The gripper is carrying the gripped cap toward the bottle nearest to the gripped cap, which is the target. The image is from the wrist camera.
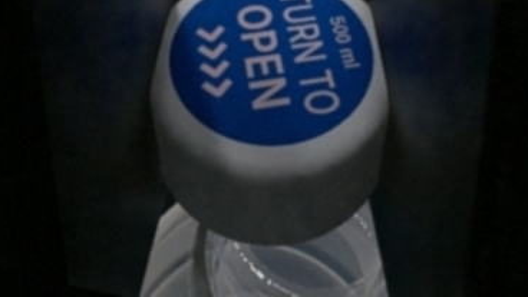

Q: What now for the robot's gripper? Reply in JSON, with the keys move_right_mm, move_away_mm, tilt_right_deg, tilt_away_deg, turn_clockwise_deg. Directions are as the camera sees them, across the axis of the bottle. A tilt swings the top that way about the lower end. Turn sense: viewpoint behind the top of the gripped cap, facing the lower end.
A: {"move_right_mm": 7.7, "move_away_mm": -5.7, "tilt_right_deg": 5, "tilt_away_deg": 2, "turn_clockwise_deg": 0}
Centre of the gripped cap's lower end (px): (271, 126)
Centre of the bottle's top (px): (315, 197)
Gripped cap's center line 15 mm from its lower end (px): (271, 58)
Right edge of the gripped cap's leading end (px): (386, 150)
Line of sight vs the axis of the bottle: 28°
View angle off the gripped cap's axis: 31°
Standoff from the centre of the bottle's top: 4.5 mm
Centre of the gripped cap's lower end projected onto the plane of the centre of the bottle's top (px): (268, 144)
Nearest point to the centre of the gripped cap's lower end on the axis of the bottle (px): (320, 180)
